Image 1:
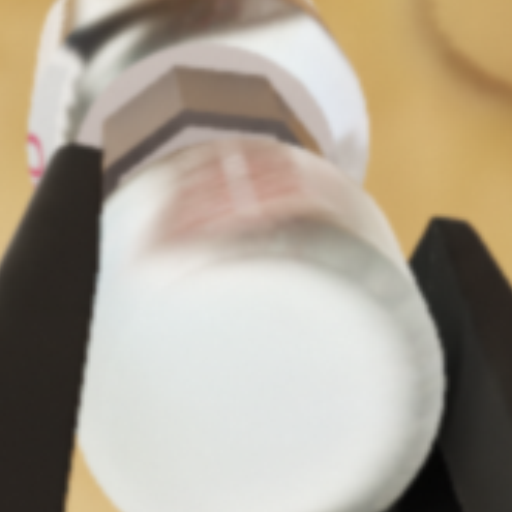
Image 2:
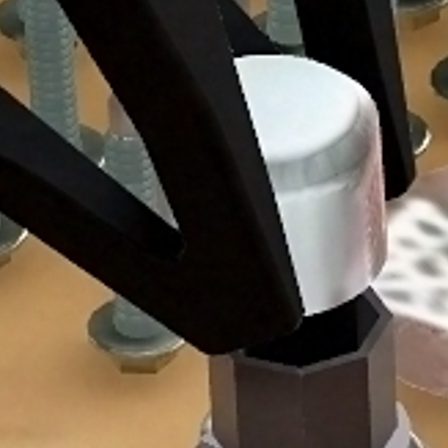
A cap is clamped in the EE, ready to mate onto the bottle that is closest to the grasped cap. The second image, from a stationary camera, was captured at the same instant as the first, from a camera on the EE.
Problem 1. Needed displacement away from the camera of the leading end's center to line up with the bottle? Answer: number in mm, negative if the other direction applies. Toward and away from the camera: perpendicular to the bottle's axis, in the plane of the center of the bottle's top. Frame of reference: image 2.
0.2
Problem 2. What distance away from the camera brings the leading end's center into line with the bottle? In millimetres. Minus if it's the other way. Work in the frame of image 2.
0.2
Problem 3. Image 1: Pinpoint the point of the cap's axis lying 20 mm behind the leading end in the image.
(262, 402)
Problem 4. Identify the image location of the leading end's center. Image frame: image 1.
(237, 300)
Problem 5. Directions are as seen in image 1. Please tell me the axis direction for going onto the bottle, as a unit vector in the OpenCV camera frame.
[-0.08, -0.26, 0.96]
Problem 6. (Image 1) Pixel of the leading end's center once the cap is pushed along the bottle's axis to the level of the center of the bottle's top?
(228, 259)
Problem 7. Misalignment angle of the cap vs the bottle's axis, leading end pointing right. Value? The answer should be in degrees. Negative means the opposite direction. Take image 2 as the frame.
0
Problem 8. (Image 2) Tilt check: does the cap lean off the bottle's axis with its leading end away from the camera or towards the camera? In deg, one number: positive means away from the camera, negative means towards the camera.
0
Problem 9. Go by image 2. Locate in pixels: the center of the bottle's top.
(299, 319)
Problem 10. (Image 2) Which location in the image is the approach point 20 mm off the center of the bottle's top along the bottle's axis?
(292, 179)
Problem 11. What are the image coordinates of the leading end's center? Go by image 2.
(272, 253)
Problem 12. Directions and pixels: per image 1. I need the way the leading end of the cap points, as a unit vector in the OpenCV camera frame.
[-0.08, -0.26, 0.96]
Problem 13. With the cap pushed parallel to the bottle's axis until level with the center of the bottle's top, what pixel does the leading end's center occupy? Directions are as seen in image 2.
(275, 321)
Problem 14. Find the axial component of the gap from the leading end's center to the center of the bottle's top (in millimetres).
9.8 mm
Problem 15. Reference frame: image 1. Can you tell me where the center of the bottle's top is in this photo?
(217, 229)
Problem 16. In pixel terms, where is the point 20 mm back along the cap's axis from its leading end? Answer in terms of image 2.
(265, 112)
